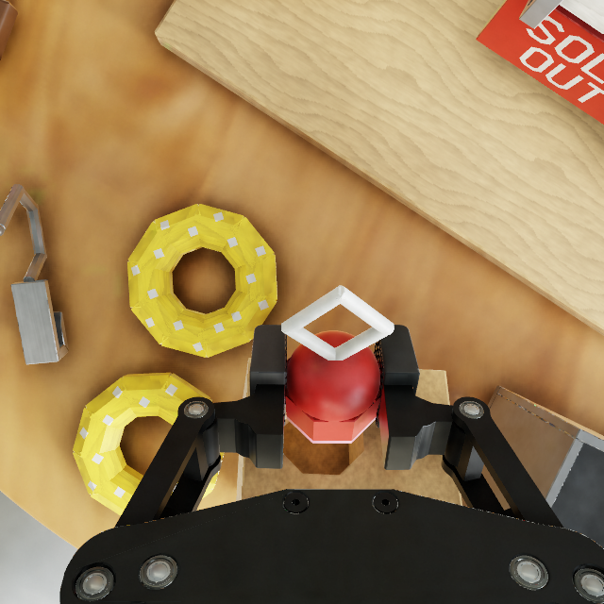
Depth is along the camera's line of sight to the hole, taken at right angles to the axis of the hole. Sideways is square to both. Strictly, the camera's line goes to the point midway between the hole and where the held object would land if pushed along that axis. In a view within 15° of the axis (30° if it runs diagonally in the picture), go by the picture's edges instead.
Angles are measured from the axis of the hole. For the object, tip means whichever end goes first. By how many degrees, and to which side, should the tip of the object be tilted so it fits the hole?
8° to the left
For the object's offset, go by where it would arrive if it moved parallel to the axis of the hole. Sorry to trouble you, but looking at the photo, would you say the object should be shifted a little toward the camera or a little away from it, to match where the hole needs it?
toward
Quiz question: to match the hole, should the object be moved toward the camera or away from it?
Toward it
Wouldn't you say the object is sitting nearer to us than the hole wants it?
No
